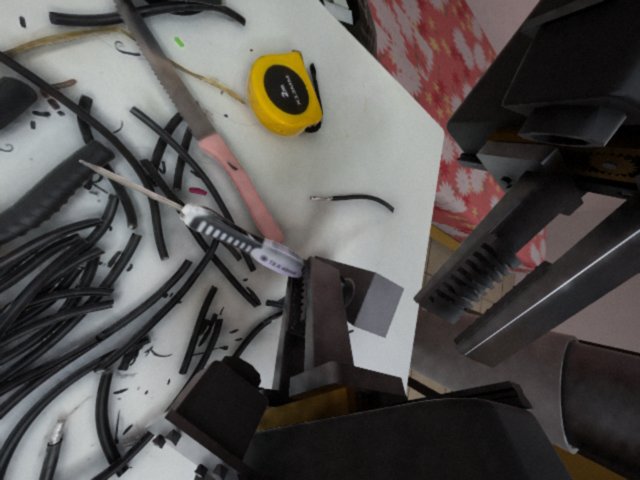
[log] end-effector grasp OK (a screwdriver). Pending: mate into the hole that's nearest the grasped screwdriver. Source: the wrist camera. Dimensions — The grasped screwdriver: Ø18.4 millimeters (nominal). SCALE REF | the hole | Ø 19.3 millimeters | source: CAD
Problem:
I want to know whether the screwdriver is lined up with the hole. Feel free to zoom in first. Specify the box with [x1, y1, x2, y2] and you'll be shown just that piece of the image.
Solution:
[250, 210, 370, 330]
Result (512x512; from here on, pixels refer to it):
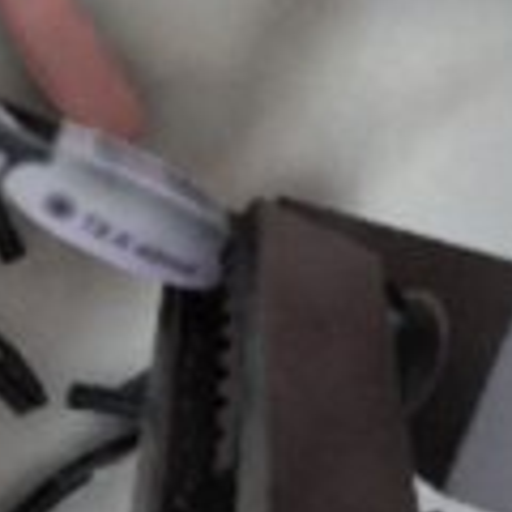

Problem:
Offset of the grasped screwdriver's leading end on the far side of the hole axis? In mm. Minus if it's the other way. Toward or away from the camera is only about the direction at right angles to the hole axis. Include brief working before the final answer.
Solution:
Leading end at (372, 330), hole at (398, 354)
Gap along the axis ≈ 5.3 mm
Pushed straight in, it lands at (396, 341)
Its miss has a component of 6.4 px away from the camera
Scale that way ≈ 3.77 px/mm
Offset = 6.4 / 3.77 = 1.7 mm
Answer: 1.7

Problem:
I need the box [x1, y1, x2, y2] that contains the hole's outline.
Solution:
[359, 298, 440, 413]

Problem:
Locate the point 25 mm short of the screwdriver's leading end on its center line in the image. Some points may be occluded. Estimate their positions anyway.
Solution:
(250, 270)

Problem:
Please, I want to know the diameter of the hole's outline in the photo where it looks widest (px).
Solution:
120

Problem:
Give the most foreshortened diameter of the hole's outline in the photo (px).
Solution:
73

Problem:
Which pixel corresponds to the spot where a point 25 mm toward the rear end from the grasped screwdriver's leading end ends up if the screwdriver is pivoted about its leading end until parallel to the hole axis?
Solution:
(250, 273)
